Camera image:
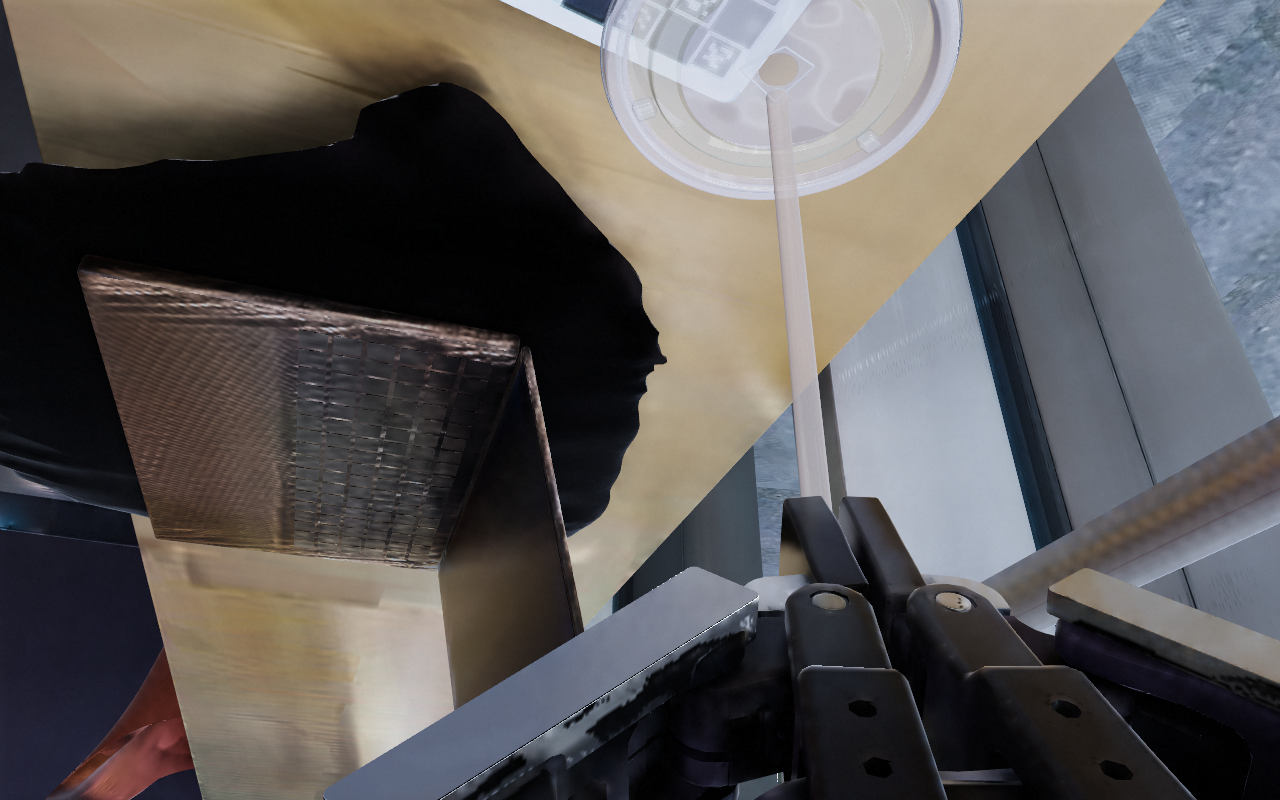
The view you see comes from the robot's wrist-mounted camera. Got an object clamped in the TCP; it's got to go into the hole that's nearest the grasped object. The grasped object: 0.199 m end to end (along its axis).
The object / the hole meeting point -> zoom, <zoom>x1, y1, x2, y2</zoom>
<zoom>670, 0, 890, 220</zoom>
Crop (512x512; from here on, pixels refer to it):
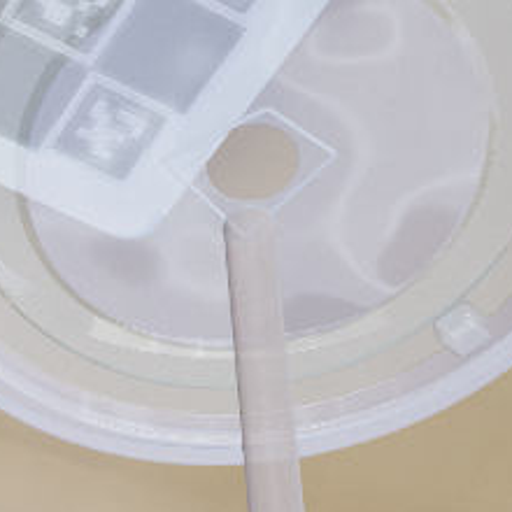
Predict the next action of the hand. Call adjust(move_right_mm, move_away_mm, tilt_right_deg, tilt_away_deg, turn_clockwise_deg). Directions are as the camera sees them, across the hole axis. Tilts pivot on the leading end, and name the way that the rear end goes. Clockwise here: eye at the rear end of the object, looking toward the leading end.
adjust(0.1, 2.9, 1, 0, 0)
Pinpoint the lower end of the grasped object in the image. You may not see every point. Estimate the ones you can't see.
[248, 226]
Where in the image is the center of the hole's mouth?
[242, 174]
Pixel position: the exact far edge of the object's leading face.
[250, 246]
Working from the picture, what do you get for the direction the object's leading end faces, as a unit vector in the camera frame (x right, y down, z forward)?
[0.02, -0.84, 0.55]
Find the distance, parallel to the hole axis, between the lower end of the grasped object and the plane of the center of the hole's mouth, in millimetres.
13 mm
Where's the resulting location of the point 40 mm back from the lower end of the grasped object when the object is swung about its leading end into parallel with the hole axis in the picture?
[277, 467]
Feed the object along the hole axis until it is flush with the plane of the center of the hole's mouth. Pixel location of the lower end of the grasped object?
[239, 154]
